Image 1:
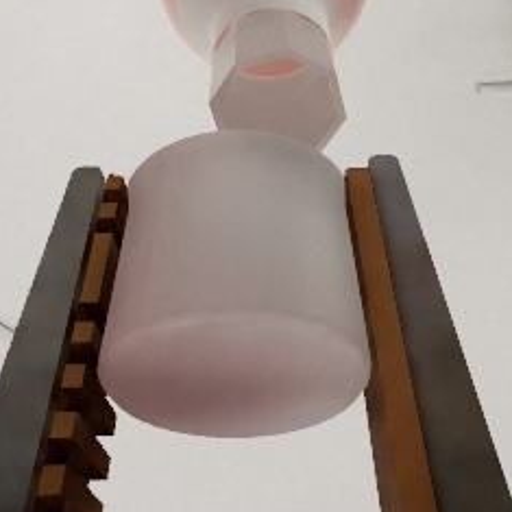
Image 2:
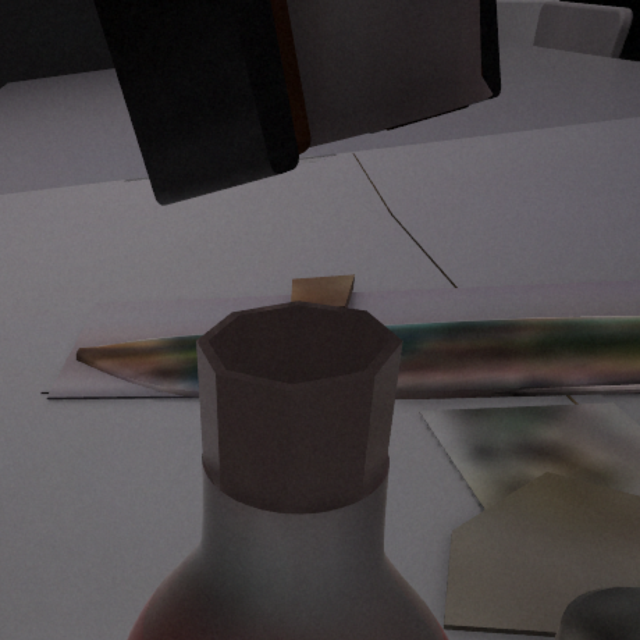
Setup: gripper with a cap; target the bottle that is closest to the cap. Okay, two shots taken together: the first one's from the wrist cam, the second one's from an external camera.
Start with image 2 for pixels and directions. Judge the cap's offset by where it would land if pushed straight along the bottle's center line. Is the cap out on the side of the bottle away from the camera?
Yes

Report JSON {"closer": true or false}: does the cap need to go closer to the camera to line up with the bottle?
{"closer": true}

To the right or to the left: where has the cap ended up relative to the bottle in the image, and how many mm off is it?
To the right, 2.8 mm

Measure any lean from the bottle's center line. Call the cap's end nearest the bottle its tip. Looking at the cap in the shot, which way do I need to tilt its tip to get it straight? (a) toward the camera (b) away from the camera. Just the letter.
b

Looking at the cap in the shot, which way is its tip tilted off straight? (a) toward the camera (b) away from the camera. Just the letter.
a

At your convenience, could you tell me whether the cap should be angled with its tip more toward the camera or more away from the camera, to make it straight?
Away

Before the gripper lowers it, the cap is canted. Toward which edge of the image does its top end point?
Left
